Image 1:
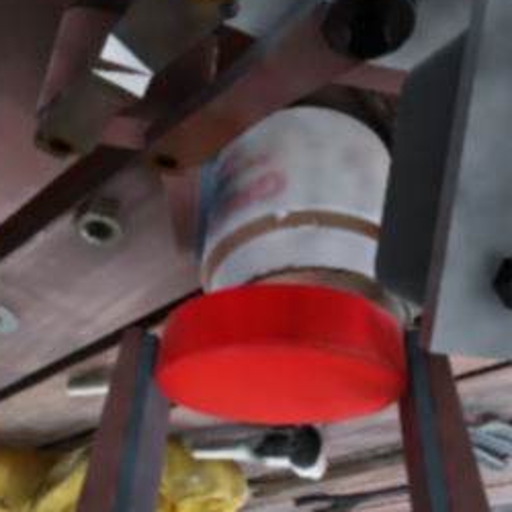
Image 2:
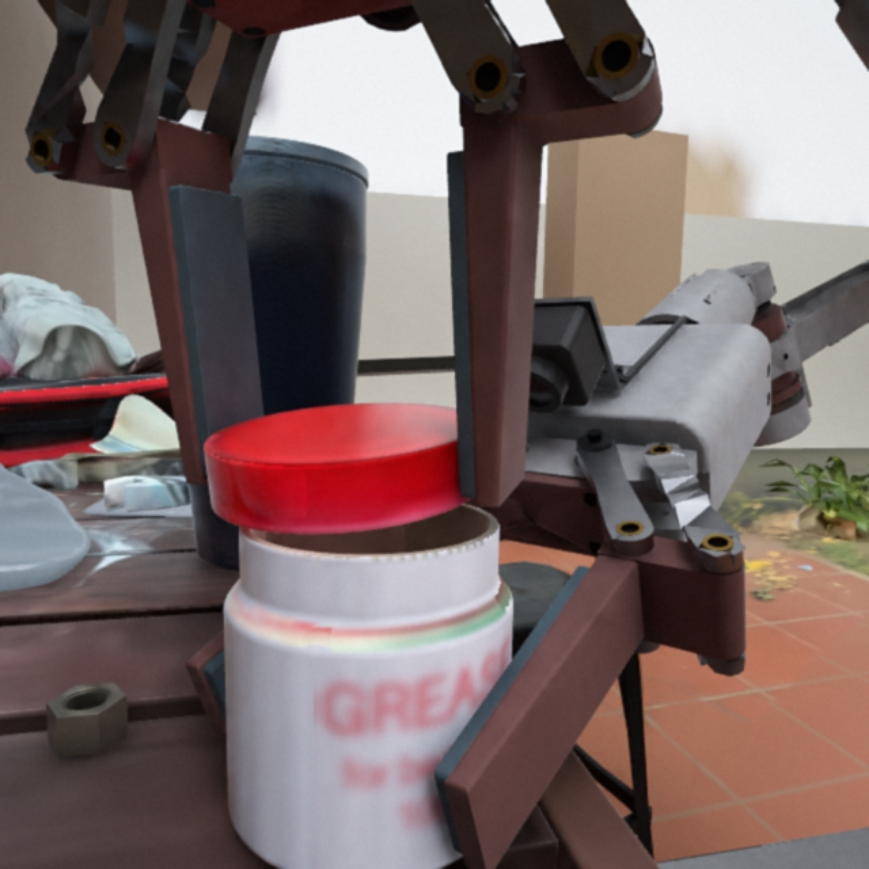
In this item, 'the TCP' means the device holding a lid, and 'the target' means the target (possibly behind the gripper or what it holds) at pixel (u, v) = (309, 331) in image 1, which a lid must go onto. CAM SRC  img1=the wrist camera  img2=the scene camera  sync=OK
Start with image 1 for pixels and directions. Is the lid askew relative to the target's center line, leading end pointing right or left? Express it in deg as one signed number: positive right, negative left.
1

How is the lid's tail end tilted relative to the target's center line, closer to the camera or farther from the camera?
Farther

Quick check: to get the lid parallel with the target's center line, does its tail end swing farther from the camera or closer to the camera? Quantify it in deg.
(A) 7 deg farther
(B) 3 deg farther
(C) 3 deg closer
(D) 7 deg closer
D

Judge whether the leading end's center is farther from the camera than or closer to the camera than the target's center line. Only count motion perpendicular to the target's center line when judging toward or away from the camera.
Closer

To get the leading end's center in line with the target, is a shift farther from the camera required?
Yes
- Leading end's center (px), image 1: (281, 341)
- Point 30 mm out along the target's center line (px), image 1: (316, 451)
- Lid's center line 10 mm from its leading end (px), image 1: (280, 382)
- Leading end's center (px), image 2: (351, 485)
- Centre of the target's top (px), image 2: (371, 519)
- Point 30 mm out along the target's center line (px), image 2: (372, 368)
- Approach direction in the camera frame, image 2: [-0.02, 0.99, 0.12]
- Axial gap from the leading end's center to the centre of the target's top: 5.5 mm
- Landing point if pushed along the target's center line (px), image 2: (351, 511)
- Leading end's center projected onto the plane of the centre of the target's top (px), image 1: (280, 321)

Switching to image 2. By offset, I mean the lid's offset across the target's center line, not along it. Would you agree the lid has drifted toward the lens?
No

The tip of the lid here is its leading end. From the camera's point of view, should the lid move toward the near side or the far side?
Toward the near side.
